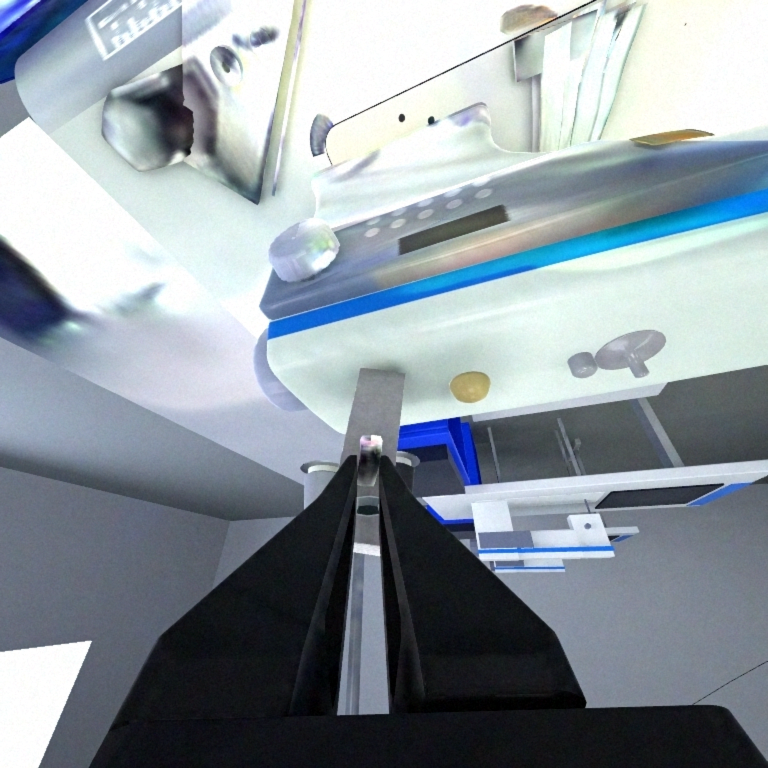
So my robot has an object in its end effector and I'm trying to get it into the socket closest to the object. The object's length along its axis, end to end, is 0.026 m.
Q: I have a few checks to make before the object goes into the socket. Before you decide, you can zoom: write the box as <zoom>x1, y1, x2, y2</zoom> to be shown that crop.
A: <zoom>320, 430, 430, 540</zoom>
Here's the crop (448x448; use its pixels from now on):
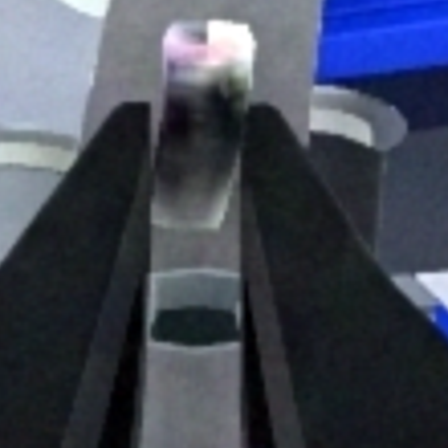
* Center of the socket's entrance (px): (198, 309)
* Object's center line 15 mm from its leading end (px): (198, 119)
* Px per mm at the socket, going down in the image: 10.1
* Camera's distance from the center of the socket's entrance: 13.9 cm
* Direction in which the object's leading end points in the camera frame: [-0.11, 0.74, 0.66]
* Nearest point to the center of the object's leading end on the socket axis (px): (202, 272)
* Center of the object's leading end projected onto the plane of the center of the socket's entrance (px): (183, 250)

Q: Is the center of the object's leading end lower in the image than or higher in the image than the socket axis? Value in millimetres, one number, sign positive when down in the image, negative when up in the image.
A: -6

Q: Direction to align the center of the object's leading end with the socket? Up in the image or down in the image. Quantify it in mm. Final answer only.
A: 6 mm down

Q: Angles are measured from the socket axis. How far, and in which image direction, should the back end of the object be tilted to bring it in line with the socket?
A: 3° to the left

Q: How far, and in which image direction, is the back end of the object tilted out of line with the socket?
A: 3° to the right

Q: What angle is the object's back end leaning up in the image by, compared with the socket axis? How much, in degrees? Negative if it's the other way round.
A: +14

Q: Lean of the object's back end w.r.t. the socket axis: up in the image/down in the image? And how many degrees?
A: 14° up
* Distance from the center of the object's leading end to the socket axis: 6 mm
